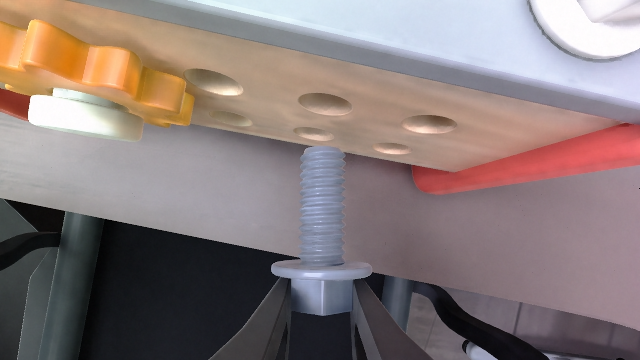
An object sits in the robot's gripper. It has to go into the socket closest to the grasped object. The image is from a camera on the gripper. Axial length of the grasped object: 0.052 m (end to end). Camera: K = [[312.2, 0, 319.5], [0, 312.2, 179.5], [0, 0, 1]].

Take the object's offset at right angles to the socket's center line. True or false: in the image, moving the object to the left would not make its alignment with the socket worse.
True
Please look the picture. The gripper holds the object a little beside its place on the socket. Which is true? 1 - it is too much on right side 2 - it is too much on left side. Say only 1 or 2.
1
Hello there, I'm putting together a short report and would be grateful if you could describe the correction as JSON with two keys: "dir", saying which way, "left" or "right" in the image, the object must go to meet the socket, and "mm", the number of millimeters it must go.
{"dir": "left", "mm": 2.2}
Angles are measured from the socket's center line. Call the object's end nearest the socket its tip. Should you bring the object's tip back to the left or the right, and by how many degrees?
The right, 8°
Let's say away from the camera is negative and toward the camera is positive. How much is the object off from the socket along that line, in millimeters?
-11.7 mm
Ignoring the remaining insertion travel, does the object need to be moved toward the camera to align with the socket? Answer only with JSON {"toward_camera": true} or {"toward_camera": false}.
{"toward_camera": true}
